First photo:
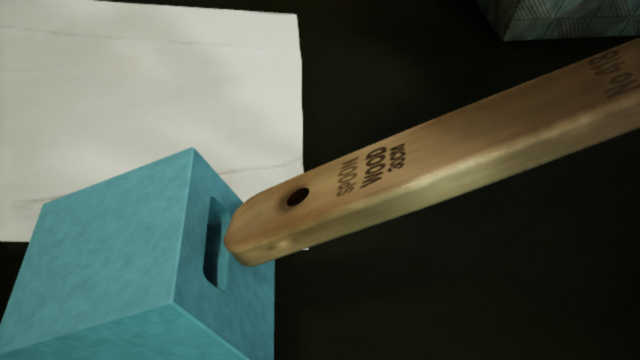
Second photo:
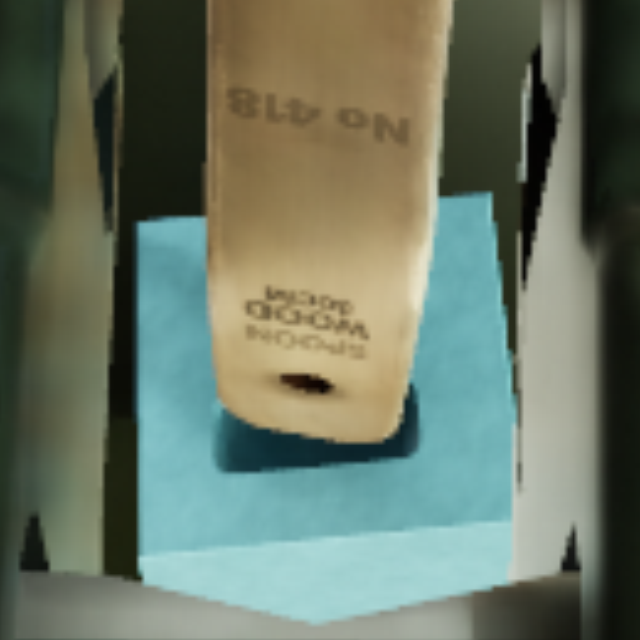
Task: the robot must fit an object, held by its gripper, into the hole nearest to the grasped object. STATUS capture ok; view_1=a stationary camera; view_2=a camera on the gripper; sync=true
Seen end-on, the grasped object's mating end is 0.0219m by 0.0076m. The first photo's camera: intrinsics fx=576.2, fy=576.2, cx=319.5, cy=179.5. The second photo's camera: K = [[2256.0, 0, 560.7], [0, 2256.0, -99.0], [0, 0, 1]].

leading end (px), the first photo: x=233, y=237
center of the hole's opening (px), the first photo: x=218, y=242
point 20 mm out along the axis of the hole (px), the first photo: x=290, y=219
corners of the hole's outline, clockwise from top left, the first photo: x=210, y=193, x=231, y=215, x=225, y=296, x=201, y=275
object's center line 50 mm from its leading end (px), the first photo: x=418, y=164
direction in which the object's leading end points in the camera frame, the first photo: [-0.85, 0.35, 0.40]
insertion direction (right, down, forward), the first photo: [-0.91, 0.31, 0.28]
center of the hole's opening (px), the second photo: x=316, y=426
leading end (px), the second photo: x=311, y=409
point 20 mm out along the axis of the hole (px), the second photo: x=309, y=351
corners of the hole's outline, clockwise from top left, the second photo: x=211, y=396, x=415, y=377, x=422, y=457, x=213, y=476
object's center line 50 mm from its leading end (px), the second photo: x=316, y=255
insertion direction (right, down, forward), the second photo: [-0.05, 0.61, 0.79]
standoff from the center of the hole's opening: 4.2 mm
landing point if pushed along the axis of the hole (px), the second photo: x=312, y=424
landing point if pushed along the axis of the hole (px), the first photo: x=218, y=242

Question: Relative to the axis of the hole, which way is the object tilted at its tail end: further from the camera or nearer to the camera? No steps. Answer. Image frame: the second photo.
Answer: nearer

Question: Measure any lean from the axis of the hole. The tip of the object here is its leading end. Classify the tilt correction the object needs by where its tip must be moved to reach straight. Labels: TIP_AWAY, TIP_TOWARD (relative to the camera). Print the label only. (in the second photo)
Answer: TIP_TOWARD

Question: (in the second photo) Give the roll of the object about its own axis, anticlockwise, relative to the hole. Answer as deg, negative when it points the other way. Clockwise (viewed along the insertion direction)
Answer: -15

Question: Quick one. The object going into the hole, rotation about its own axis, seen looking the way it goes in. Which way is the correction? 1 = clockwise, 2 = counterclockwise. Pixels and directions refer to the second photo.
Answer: 2
